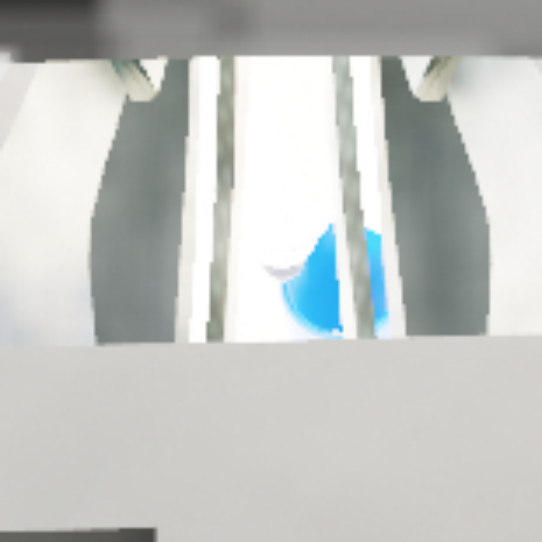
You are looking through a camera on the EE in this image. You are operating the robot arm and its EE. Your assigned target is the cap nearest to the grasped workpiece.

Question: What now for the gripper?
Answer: Swing the grasped workpiece's upper end 3° to the left, pivoting on its lower end. Shift the grasped workpiece 5 mm to the right. Then push it straight in.
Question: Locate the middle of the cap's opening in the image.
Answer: (342, 279)
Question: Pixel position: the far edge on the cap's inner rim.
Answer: (334, 228)
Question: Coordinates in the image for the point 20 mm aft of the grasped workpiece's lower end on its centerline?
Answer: (279, 165)
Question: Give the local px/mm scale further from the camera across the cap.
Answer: 11.5
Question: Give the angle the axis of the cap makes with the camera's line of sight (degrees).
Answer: 22°
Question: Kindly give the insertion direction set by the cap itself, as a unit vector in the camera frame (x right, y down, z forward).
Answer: [0.07, 0.53, 0.85]
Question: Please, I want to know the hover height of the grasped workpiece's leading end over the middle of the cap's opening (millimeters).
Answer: 2 mm
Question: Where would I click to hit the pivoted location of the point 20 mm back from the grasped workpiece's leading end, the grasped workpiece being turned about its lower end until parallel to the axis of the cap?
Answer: (265, 170)
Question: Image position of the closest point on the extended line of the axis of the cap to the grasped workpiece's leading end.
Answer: (341, 269)
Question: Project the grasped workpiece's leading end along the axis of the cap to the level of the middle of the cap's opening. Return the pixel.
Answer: (284, 281)
